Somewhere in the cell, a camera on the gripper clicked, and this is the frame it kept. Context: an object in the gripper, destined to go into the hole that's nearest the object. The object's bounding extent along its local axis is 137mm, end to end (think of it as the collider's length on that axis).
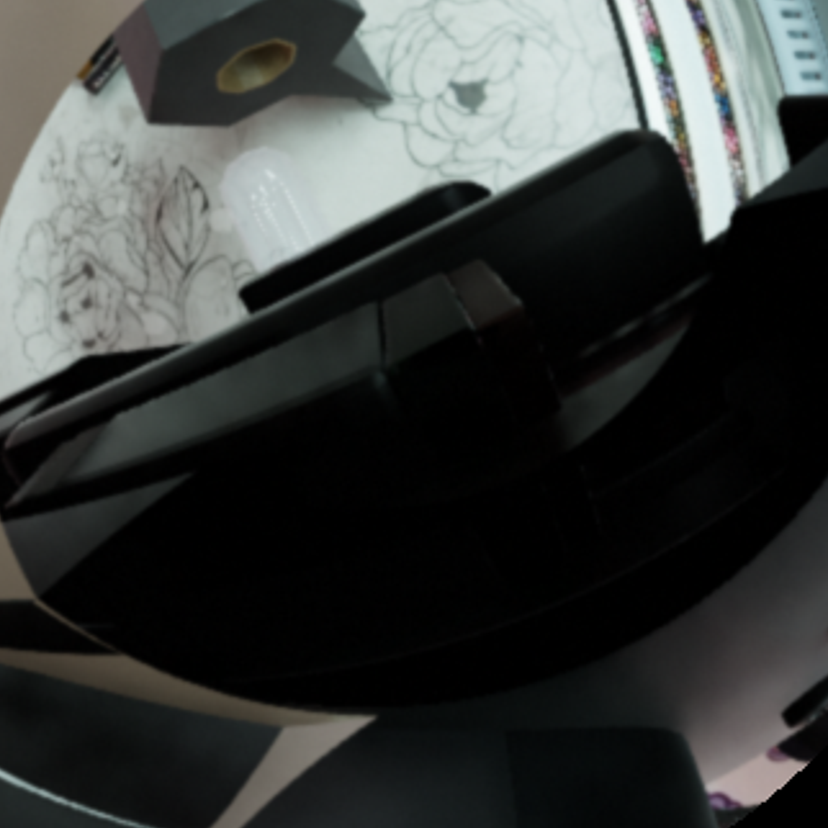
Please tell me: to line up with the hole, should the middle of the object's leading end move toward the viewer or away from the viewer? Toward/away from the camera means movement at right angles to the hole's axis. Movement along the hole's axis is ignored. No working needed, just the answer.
away

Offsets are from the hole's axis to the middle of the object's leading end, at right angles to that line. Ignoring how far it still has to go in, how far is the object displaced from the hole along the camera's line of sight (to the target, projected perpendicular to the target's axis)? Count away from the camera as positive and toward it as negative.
-6.4 mm

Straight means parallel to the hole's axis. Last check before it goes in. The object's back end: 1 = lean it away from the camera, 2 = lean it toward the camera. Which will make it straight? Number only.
2
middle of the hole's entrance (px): (256, 67)
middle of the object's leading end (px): (245, 154)
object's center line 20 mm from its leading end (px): (286, 235)
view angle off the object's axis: 78 degrees
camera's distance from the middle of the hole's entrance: 12.4 cm
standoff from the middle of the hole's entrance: 0.0215 m
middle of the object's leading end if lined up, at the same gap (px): (294, 140)
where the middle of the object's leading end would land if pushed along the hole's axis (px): (208, 77)
